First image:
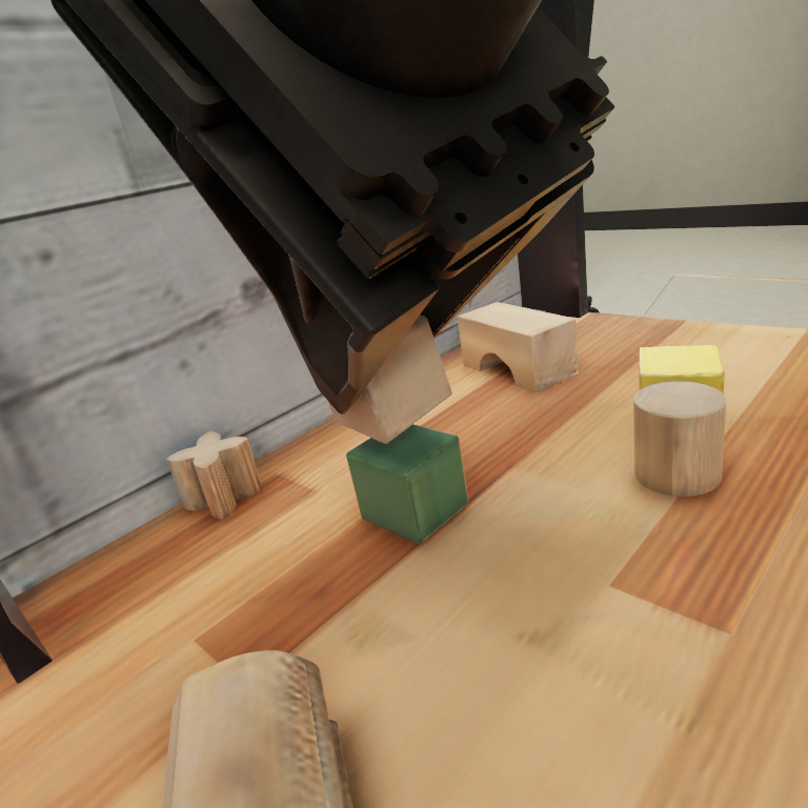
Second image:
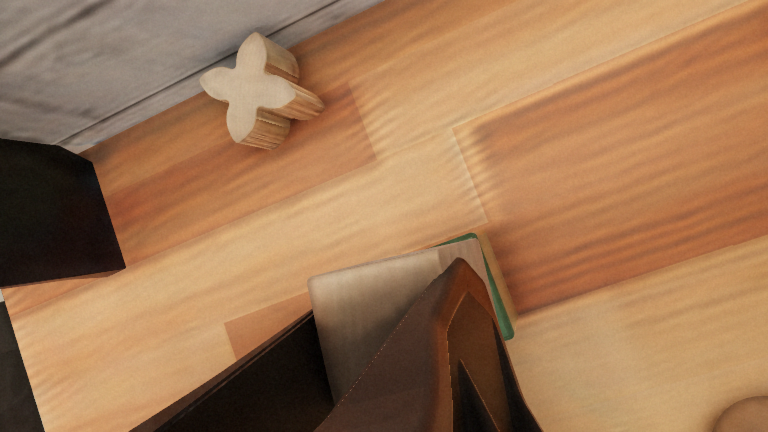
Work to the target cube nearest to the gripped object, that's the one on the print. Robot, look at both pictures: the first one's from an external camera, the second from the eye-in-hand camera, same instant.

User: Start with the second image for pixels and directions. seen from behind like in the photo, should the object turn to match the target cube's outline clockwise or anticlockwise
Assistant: anticlockwise

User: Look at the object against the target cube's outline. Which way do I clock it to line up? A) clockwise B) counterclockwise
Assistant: B

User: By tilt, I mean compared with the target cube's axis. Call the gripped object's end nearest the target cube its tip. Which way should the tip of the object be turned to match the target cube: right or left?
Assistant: Left

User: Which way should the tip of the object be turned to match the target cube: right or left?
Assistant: Left

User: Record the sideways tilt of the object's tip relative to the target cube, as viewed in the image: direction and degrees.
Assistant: Right, 9°

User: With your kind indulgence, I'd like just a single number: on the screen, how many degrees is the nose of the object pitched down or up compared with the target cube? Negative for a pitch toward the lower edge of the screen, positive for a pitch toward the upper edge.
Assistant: +2°
